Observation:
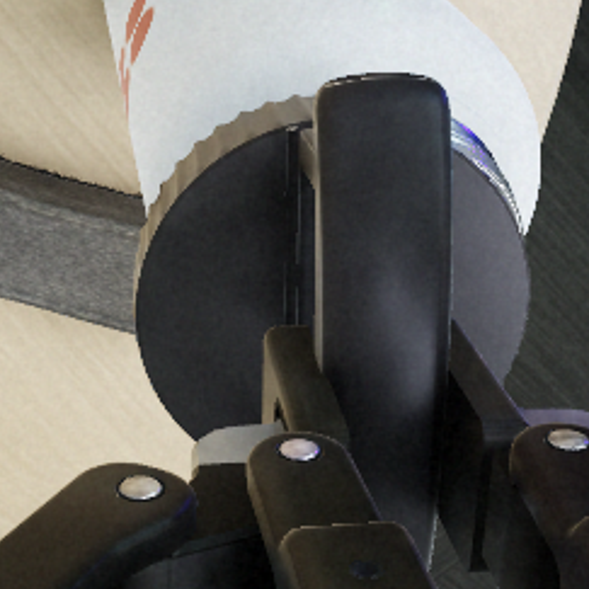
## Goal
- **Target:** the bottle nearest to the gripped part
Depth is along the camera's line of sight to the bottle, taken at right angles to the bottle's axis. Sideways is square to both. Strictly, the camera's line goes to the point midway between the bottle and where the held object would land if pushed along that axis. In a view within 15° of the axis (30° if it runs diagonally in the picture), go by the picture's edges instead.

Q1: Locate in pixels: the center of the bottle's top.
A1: [387, 273]

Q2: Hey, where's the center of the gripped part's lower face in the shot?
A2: [314, 273]

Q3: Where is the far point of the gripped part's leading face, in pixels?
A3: [386, 413]

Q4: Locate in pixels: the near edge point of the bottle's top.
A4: [333, 159]

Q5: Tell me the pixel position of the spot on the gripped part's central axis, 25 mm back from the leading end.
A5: [336, 324]

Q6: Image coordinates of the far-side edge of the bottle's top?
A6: [434, 373]

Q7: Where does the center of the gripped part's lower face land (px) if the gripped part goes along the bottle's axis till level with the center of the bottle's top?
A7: [300, 241]

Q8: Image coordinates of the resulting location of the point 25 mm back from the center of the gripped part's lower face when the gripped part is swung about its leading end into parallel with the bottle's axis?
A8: [346, 345]

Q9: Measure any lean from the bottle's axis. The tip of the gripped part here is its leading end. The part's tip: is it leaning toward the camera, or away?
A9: away

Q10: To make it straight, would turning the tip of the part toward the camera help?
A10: Yes

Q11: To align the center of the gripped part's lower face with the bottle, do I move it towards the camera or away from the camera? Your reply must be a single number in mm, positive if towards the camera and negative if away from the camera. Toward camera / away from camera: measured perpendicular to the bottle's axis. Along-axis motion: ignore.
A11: -16.0

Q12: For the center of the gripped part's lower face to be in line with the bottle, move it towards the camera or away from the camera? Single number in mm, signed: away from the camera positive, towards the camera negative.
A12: 16.0
